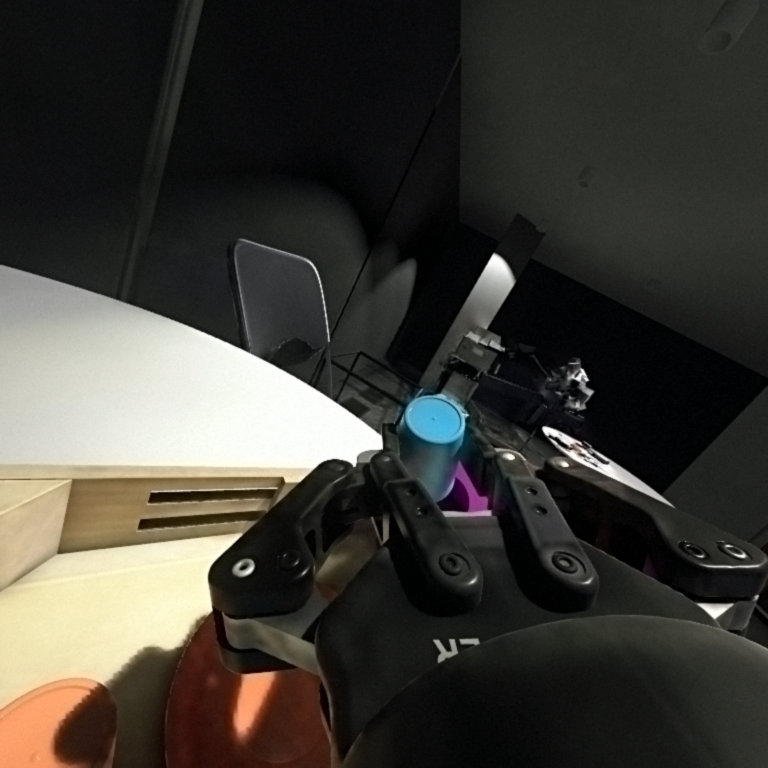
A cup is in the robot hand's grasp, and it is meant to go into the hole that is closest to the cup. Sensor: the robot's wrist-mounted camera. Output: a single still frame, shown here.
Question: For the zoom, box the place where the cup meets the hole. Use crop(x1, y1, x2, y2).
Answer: crop(350, 390, 540, 580)
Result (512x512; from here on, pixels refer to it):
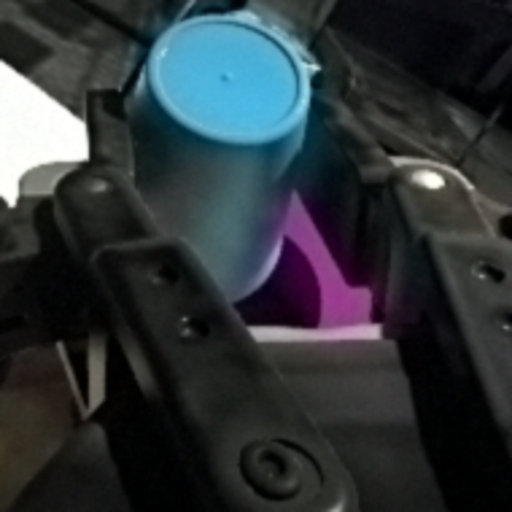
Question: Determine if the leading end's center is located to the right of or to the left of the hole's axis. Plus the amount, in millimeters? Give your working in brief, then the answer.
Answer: Leading end at (190, 220), hole at (232, 292)
Gap along the axis ≈ 33.6 mm
Pushed straight in, it lands at (196, 292)
Its miss has a component of 36.7 px to the left
Scale that way ≈ 3.99 px/mm
Offset = 36.7 / 3.99 = 9.2 mm
Answer: left, 9.2 mm
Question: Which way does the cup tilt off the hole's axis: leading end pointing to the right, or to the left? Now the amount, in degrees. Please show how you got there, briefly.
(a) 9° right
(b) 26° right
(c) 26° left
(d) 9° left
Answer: Leading end at (190, 220)
50 mm back along its center line: (224, 85)
If it were straight, that would be at (180, 75)
The difference has a component of 43.9 px to the right
At about 5.44 px/mm, that's 43.9 / 5.44 = 8.1 mm
Its tail end leans asin(8.1 / 50) = 9° that way, so its leading end points to the left
Answer: d
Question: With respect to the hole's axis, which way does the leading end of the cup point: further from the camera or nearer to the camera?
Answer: further
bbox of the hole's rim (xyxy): [147, 216, 321, 380]
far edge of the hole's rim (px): (228, 216)
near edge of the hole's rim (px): (237, 380)
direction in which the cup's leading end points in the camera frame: [-0.04, 0.70, 0.71]
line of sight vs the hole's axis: 27°
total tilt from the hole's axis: 10°
